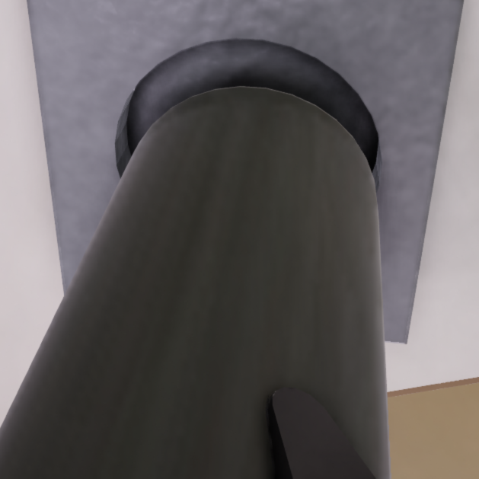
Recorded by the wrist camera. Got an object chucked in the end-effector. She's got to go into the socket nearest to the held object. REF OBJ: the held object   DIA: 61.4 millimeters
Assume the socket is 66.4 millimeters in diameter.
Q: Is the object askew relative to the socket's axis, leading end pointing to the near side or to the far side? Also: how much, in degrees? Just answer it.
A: 1 degree to the far side
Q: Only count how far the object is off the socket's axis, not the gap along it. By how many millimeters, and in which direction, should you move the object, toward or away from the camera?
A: 7.4 mm toward the camera
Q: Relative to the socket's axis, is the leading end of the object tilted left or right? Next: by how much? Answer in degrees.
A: 1 degree right
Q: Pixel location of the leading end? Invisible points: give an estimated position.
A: (250, 195)
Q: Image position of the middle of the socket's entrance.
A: (245, 163)
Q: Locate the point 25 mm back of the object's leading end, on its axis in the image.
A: (237, 259)
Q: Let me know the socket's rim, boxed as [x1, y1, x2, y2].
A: [115, 38, 382, 270]
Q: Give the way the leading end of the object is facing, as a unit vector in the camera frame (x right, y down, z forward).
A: [0.13, -0.40, 0.91]
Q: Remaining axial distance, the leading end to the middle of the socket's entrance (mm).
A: 2.4 mm
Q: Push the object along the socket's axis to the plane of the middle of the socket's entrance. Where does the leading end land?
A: (251, 190)
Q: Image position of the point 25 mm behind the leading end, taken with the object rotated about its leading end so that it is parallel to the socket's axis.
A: (239, 261)
